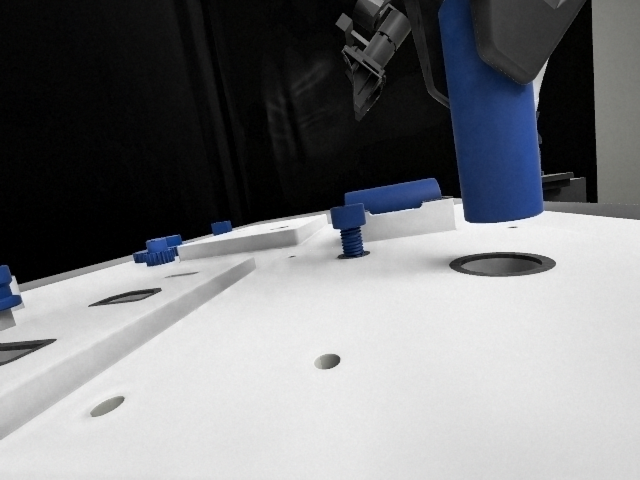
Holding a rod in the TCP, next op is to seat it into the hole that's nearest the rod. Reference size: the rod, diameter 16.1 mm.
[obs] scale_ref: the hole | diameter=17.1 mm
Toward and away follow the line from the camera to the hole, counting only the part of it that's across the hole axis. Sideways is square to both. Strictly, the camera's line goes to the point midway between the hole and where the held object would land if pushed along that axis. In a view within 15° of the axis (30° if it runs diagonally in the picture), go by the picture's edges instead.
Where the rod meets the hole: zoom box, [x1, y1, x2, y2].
[310, 0, 640, 330]
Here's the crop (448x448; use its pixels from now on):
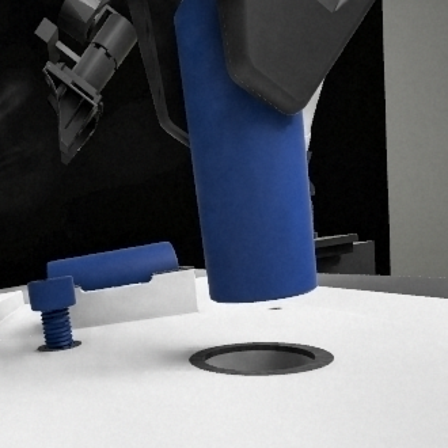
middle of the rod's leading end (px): (260, 294)
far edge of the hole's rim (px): (254, 344)
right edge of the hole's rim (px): (315, 355)
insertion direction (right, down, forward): [0.17, 0.98, 0.13]
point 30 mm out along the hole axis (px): (241, 187)
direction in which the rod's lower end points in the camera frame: [0.20, 0.97, 0.14]
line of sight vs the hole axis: 74°
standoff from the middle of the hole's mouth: 11.0 mm
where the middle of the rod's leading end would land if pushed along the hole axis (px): (265, 353)
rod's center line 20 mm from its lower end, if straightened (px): (251, 179)
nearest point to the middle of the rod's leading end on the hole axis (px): (250, 296)
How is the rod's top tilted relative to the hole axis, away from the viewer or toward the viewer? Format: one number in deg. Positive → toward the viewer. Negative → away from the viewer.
1
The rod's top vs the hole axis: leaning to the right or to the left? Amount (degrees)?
1° left
